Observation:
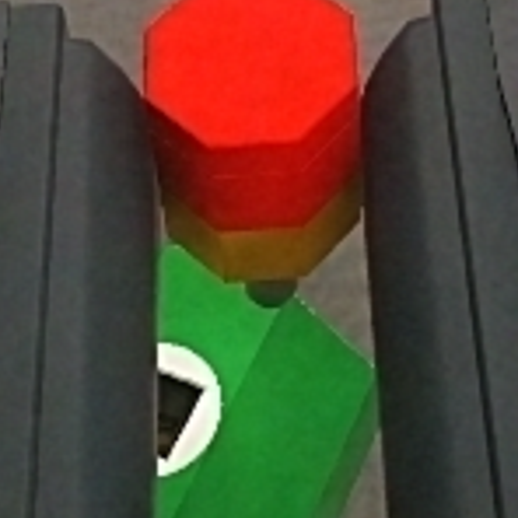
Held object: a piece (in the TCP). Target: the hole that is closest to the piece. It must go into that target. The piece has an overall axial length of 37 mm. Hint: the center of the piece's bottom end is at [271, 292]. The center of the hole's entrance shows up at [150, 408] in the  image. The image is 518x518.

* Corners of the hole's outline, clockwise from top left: [137, 364], [199, 390], [165, 454], [101, 427]
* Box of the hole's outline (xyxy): [101, 364, 199, 454]
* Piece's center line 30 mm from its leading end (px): [255, 106]
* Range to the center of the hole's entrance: 16.8 cm
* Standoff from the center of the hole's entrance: 9.7 mm
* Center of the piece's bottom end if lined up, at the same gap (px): [139, 358]
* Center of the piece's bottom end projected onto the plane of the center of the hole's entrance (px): [277, 343]

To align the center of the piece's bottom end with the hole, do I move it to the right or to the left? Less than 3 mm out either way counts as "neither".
Left

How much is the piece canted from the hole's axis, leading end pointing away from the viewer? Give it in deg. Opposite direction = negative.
1

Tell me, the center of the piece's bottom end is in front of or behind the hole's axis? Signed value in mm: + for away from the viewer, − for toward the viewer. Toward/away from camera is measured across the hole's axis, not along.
3.6

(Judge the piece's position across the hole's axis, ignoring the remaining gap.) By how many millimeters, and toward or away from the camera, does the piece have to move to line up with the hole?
3.6 mm toward the camera.

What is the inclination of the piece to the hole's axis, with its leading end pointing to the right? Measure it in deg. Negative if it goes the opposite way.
-1
